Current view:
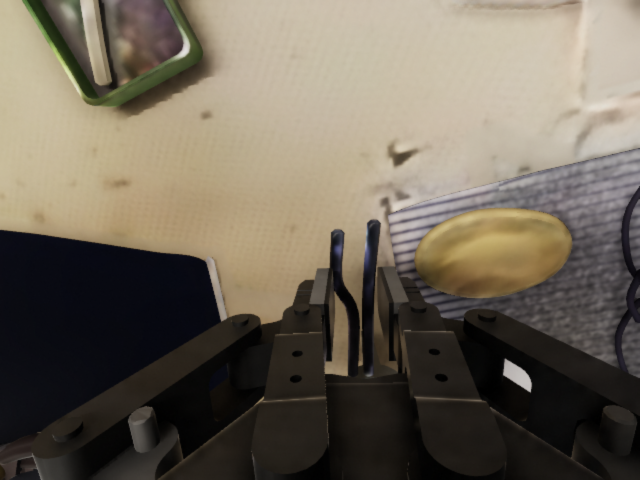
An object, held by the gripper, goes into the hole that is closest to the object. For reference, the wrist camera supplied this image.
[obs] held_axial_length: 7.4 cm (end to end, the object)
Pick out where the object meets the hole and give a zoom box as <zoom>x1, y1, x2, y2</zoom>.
<zoom>320, 280, 450, 410</zoom>
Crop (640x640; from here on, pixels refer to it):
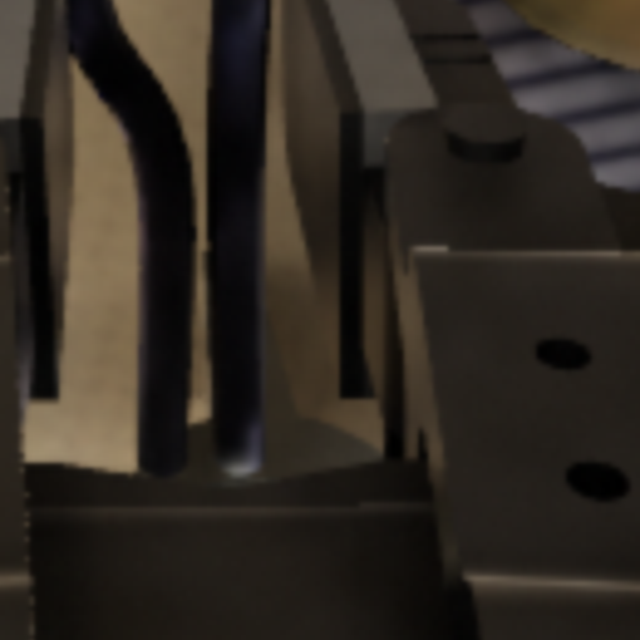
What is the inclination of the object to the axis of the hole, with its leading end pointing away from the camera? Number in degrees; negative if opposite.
-0.9
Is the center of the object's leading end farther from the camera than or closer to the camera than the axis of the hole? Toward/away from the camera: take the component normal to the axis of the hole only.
farther
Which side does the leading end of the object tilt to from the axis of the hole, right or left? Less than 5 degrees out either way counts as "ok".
ok
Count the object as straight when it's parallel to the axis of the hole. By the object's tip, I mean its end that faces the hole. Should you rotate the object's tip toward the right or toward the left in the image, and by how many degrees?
Toward the right, 1.7°
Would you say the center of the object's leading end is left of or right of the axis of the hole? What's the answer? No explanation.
left
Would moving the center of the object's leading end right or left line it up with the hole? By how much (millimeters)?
right, 6.5 mm
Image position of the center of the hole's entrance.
(270, 501)
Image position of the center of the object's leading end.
(200, 473)
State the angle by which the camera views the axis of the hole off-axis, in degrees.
51.5 degrees
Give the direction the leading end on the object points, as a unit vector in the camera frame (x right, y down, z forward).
[0.01, 0.96, 0.29]
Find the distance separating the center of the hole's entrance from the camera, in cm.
18.1 cm
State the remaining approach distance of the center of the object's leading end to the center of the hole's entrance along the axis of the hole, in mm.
1.6 mm
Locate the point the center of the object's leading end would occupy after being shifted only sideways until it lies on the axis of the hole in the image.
(270, 486)
